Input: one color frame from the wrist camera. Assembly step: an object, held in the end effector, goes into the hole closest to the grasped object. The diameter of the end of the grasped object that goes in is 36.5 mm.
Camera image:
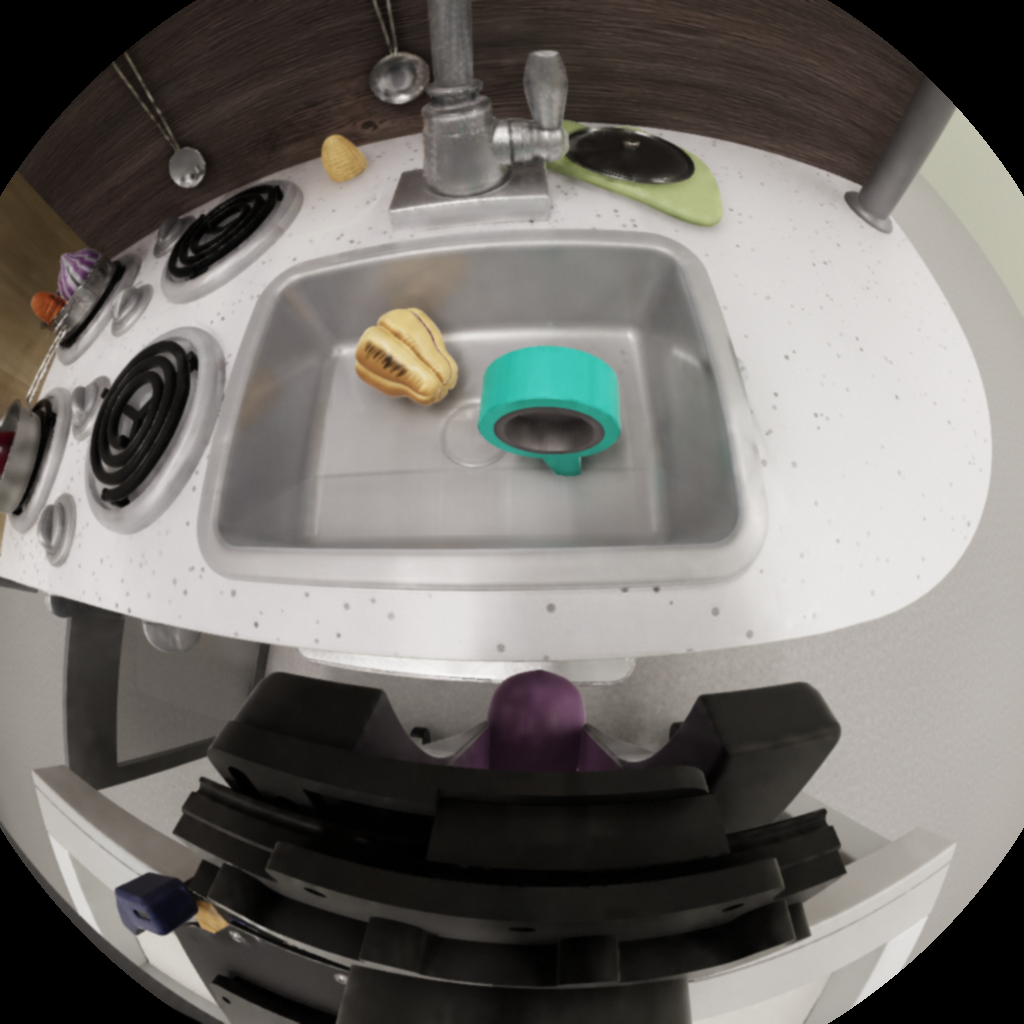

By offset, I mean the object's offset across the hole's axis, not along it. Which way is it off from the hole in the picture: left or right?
Right
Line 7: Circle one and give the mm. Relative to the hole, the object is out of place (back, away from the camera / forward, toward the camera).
Forward, toward the camera, 2.1 mm
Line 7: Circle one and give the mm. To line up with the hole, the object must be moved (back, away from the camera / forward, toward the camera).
Back, away from the camera, 2.1 mm
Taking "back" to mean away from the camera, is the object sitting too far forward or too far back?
too far forward
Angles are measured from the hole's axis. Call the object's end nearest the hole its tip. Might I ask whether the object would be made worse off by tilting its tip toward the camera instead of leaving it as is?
No
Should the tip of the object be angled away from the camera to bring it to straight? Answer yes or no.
no
